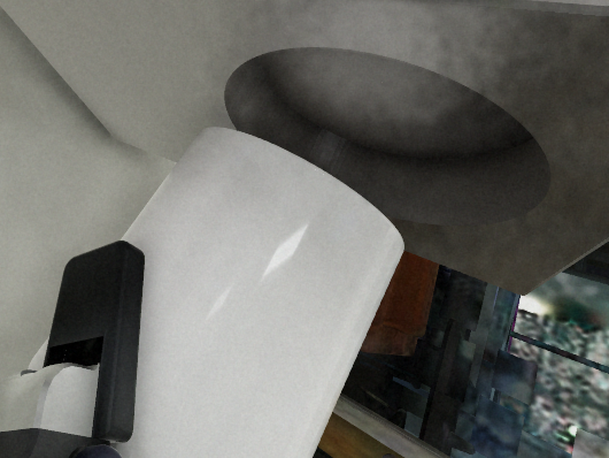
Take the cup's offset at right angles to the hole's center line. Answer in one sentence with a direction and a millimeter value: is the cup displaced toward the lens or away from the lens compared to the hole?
It is displaced 25.6 mm away from the lens.

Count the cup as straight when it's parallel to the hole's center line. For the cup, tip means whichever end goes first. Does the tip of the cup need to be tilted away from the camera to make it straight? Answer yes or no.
yes

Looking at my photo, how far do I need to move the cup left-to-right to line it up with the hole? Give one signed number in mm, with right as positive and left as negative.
+10.7 mm

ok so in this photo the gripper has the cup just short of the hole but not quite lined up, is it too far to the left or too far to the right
too far to the left

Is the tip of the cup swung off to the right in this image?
Yes.

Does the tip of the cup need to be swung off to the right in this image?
No.
